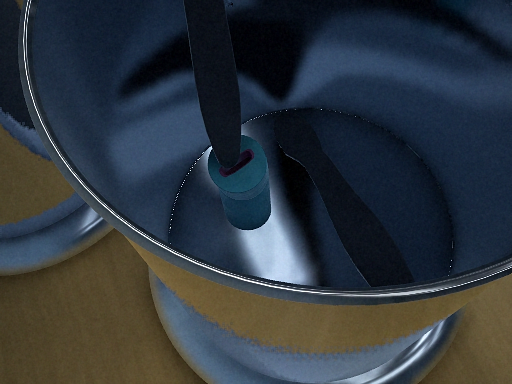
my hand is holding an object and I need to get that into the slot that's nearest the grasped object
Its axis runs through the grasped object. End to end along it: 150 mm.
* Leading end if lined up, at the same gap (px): (236, 162)
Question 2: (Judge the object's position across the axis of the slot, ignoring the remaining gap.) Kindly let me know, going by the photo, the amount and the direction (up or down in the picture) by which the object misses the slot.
Down, 0.7 mm
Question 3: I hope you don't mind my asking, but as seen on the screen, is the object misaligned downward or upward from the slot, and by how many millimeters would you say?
Downward, 0.7 mm
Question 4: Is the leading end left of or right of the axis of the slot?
Left
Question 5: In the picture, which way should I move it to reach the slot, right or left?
right
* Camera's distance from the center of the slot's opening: 18.4 cm
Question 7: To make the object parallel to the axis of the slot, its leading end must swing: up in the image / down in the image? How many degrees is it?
28° up
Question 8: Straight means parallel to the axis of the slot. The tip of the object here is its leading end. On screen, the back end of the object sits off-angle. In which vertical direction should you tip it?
Down
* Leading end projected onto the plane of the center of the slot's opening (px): (231, 165)
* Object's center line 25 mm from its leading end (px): (222, 112)
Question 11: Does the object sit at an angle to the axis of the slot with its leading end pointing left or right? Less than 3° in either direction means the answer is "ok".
ok
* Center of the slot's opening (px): (237, 163)
